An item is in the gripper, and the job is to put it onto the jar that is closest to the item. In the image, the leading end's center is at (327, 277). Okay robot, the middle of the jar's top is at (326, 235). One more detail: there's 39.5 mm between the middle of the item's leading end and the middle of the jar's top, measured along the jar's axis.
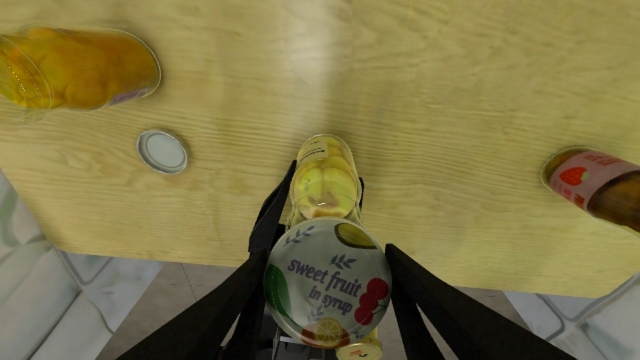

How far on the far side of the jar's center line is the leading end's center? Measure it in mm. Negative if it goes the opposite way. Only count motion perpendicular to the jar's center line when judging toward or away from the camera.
-11.6
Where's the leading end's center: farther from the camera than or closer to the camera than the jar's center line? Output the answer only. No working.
Closer
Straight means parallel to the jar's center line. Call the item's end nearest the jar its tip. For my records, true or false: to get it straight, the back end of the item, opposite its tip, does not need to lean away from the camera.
False
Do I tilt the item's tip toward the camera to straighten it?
Yes.
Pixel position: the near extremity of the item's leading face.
(325, 215)
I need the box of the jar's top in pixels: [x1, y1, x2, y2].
[285, 202, 366, 262]
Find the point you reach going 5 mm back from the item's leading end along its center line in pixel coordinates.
(327, 281)
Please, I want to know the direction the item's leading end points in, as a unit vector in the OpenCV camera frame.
[0.02, 0.00, 1.00]
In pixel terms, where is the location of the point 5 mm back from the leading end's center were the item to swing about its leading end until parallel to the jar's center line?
(327, 286)
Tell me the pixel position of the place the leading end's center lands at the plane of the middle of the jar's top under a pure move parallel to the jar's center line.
(326, 222)
